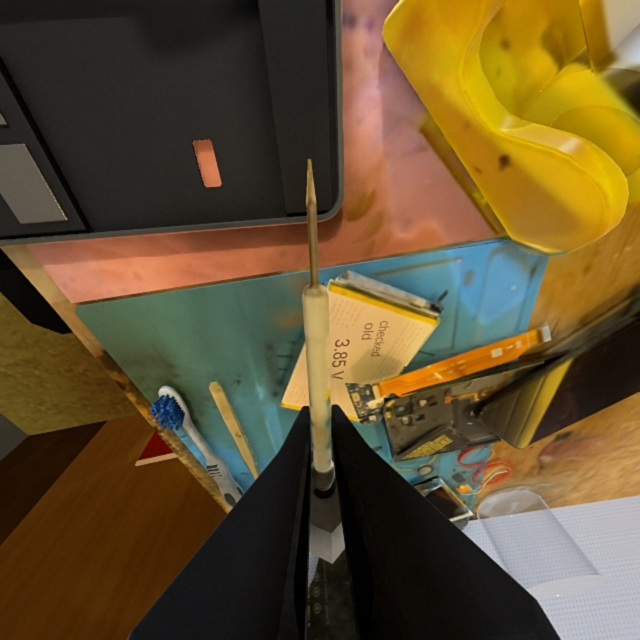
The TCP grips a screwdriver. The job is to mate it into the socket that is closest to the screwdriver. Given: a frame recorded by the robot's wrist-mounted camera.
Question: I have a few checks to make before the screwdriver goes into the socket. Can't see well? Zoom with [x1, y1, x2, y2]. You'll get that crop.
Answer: [210, 380, 420, 590]
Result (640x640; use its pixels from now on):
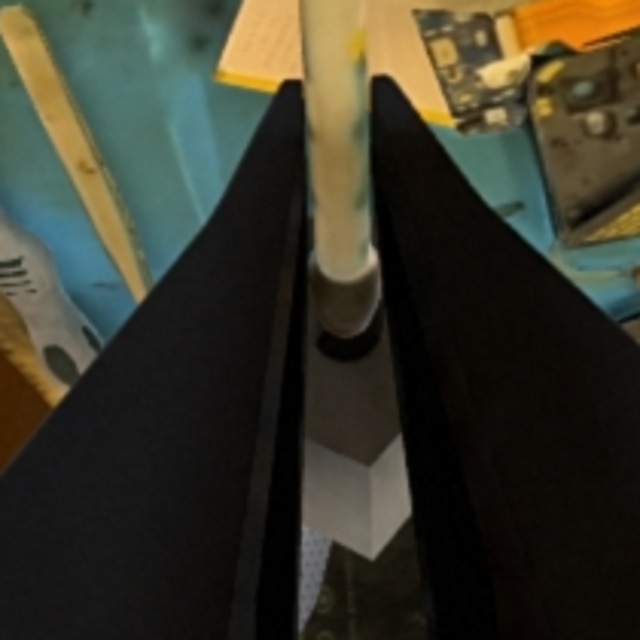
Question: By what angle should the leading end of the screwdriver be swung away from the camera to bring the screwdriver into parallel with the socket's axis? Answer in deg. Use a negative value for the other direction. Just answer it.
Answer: 4.3
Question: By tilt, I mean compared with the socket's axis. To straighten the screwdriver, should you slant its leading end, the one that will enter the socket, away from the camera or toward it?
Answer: away
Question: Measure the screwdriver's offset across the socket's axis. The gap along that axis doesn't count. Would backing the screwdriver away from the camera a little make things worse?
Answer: No
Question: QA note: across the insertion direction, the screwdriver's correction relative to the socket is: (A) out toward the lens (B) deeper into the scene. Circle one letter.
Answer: B
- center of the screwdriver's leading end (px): (345, 306)
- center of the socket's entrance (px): (345, 316)
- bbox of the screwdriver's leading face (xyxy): [315, 276, 375, 340]
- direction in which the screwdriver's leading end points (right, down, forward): [0.03, 0.90, 0.43]
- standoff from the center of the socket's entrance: 25.6 mm
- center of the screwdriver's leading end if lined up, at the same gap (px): (341, 240)
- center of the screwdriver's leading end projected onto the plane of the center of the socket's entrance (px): (349, 380)
